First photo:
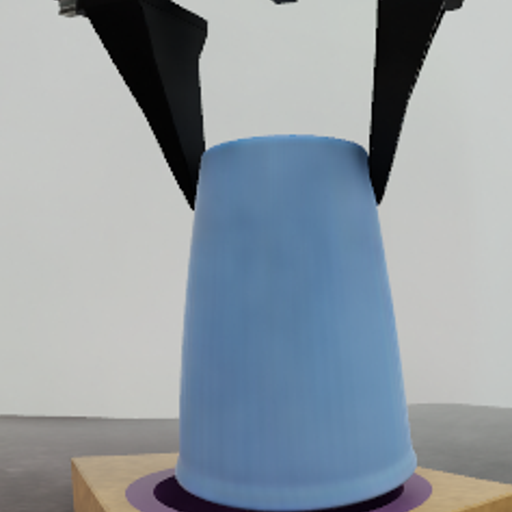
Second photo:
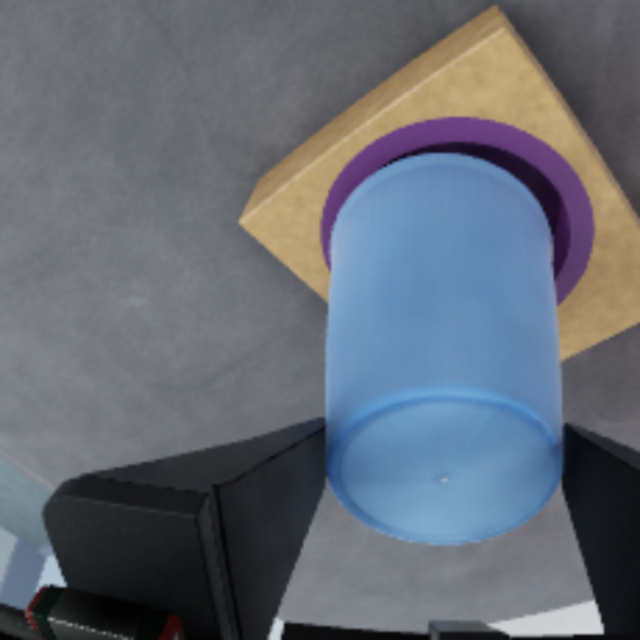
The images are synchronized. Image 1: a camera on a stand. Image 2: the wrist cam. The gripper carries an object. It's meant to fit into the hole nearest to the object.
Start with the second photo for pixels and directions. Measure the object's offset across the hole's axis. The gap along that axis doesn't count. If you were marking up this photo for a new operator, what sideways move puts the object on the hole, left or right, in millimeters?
Right, 6 mm

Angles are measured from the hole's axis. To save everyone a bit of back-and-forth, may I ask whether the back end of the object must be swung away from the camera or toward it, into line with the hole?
Away

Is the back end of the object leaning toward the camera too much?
Yes

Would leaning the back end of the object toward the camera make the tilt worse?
Yes
